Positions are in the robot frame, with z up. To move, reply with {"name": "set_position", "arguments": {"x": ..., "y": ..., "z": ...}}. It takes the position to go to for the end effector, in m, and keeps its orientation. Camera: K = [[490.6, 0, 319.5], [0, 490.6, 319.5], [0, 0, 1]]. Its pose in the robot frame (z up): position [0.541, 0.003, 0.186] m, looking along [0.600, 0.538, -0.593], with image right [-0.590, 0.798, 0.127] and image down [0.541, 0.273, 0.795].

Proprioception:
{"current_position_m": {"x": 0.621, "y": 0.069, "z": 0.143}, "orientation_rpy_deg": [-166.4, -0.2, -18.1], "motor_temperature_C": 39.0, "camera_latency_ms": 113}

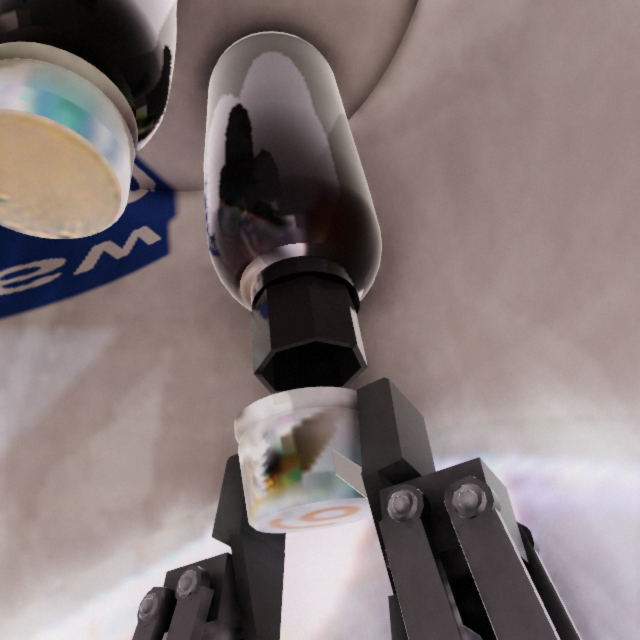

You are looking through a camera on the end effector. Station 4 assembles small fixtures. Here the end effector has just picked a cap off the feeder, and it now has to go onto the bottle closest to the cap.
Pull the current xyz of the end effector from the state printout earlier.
{"x": 0.621, "y": 0.069, "z": 0.143}
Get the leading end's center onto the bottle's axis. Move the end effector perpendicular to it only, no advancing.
{"name": "set_position", "arguments": {"x": 0.618, "y": 0.070, "z": 0.143}}
